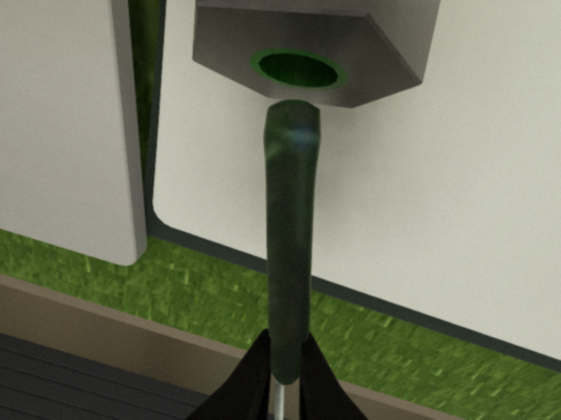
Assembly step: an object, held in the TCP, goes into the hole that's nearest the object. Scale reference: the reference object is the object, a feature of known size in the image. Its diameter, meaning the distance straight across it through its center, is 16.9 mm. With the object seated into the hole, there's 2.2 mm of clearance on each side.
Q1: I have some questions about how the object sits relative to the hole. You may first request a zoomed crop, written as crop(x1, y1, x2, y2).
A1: crop(120, 0, 450, 330)
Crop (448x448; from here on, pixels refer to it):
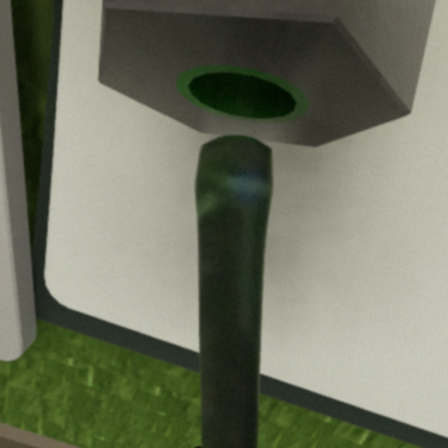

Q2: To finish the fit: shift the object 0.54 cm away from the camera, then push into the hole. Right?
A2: No. That move goes the wrong way. Swing the object's back end 9° left, pivoting on its leading end. Shift the object 0.54 cm toward the camera. Then slide it straight in.

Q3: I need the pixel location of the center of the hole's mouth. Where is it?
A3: (242, 98)

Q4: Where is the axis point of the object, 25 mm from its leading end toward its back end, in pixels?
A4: (232, 256)

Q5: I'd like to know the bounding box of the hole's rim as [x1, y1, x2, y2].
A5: [189, 72, 296, 118]

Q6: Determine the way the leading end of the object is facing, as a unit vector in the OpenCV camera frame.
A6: [0.02, -0.99, -0.13]

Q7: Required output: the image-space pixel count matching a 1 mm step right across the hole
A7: 5.0

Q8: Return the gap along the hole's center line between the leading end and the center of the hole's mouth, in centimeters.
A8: 0.67

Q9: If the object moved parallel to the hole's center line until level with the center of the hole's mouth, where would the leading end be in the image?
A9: (240, 108)
